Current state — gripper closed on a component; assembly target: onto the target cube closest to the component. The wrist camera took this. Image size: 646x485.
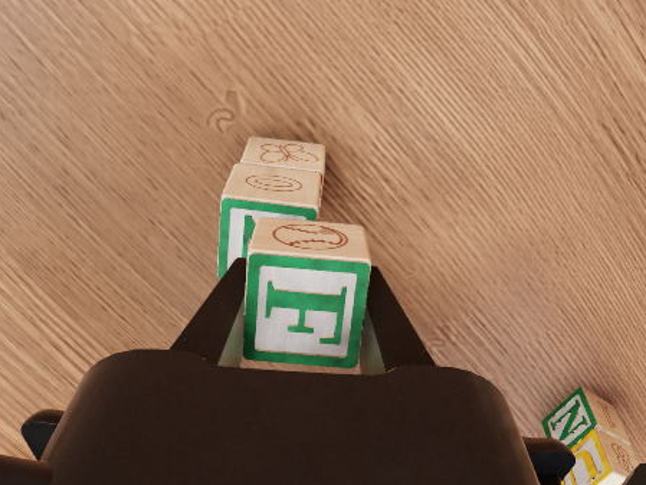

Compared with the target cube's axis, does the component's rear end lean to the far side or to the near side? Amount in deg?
9.0° to the near side
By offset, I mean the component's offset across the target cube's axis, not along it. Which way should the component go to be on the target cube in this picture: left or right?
left
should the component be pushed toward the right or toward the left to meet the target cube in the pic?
toward the left
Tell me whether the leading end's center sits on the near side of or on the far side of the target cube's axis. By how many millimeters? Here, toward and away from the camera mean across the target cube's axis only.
3 mm to the near side
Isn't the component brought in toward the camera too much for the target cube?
Yes
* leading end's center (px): [306, 268]
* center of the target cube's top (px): [265, 245]
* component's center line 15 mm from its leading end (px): [305, 289]
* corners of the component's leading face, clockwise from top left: [258, 215], [362, 224], [351, 318], [252, 310]
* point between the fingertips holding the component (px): [299, 274]
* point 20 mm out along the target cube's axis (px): [258, 279]
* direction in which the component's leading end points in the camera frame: [0.02, -0.27, 0.96]
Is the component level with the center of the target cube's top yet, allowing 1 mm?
no
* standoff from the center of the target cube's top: 15 mm
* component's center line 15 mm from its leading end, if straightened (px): [303, 297]
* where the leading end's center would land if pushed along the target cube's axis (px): [308, 243]
